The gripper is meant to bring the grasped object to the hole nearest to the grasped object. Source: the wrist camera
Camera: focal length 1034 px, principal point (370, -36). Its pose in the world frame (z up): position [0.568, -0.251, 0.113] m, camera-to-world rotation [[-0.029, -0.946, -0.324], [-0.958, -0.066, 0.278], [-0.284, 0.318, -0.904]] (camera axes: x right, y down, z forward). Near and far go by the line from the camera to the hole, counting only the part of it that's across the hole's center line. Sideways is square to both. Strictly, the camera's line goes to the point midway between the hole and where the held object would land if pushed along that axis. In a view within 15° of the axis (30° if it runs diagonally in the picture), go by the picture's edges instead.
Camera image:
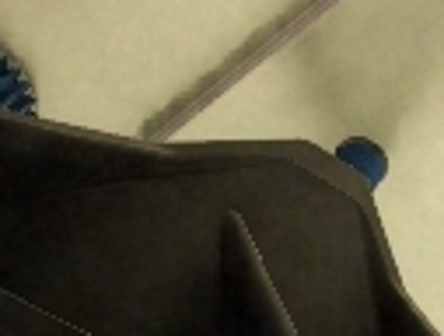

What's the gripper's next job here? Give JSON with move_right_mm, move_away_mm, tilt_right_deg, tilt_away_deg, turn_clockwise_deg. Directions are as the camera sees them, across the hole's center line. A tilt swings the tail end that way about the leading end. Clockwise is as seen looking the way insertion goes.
{"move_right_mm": 0.0, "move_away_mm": 0.4, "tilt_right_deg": 0, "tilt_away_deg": 4, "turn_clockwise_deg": 0}
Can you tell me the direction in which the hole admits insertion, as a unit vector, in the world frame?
[0.00, 0.00, -1.00]
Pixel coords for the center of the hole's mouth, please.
(360, 162)
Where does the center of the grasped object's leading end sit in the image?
(358, 165)
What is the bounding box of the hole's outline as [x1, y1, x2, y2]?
[334, 137, 387, 187]
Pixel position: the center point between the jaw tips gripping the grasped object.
(294, 196)
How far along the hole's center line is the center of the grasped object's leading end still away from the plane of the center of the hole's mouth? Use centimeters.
0.2 cm
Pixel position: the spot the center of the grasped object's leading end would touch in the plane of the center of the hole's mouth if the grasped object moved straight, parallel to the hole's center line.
(361, 160)
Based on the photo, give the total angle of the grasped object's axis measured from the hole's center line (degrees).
4
